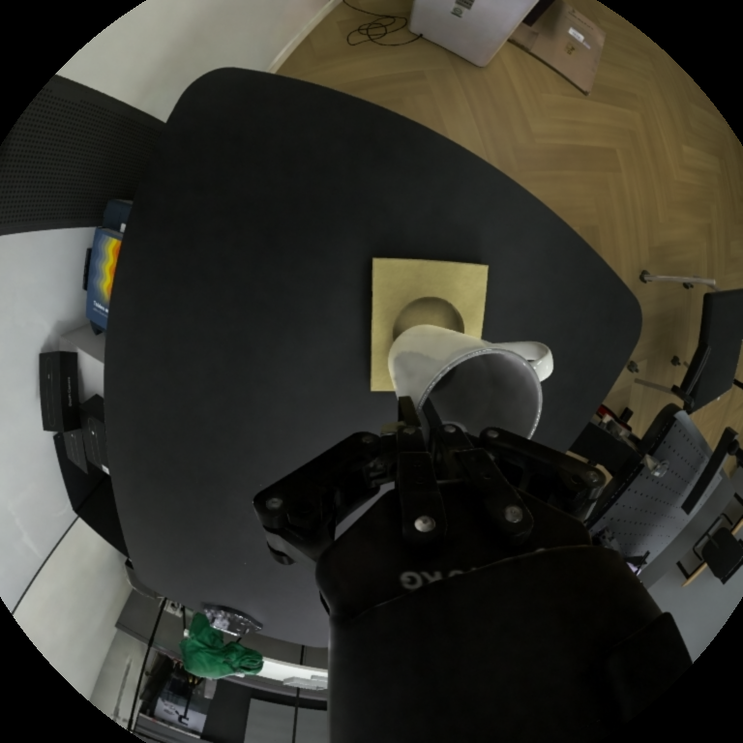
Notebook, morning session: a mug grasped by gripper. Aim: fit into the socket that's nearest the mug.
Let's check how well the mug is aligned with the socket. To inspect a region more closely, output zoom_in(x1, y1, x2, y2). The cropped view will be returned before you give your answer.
zoom_in(280, 220, 520, 460)
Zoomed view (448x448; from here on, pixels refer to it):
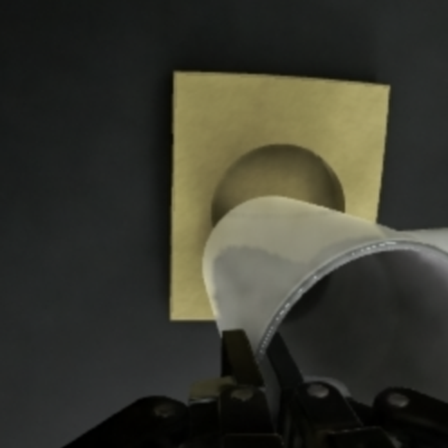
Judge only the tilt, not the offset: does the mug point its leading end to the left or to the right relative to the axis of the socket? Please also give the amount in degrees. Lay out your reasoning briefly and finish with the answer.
Leading end at (268, 262)
50 mm back along its center line: (300, 294)
If it were straight, that would be at (289, 302)
The difference has a component of 10.3 px to the right
At about 2.27 px/mm, that's 10.3 / 2.27 = 4.5 mm
Its rear end leans asin(4.5 / 50) = 5° that way, so its leading end points to the left
Answer: 5° left
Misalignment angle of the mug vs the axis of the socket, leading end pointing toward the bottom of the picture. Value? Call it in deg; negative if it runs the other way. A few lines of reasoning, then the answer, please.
Leading end at (268, 262)
50 mm back along its center line: (300, 294)
If it were straight, that would be at (289, 302)
The difference has a component of 8.3 px toward the top of the picture
At about 2.16 px/mm, that's 8.3 / 2.16 = 3.8 mm
Its rear end leans asin(3.8 / 50) = 4° that way, so its leading end points toward the bottom of the picture
Answer: 4
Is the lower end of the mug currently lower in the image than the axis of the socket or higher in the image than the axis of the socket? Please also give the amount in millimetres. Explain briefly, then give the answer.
Leading end at (268, 262), socket at (279, 212)
Gap along the axis ≈ 19.6 mm
Pushed straight in, it lands at (262, 249)
Its miss has a component of 37.8 px toward the bottom of the picture
Scale that way ≈ 1.79 px/mm
Offset = 37.8 / 1.79 = 21.1 mm
Answer: 21.1 mm lower
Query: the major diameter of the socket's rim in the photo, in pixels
136
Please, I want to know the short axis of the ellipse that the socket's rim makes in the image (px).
129
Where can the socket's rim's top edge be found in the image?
(283, 143)
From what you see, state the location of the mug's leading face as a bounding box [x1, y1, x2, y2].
[202, 195, 331, 323]
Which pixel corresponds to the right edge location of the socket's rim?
(344, 213)
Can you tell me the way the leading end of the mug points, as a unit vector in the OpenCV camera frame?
[-0.11, -0.31, 0.95]
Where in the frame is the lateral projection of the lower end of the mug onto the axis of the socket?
(287, 222)
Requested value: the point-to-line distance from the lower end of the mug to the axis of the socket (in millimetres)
22.7
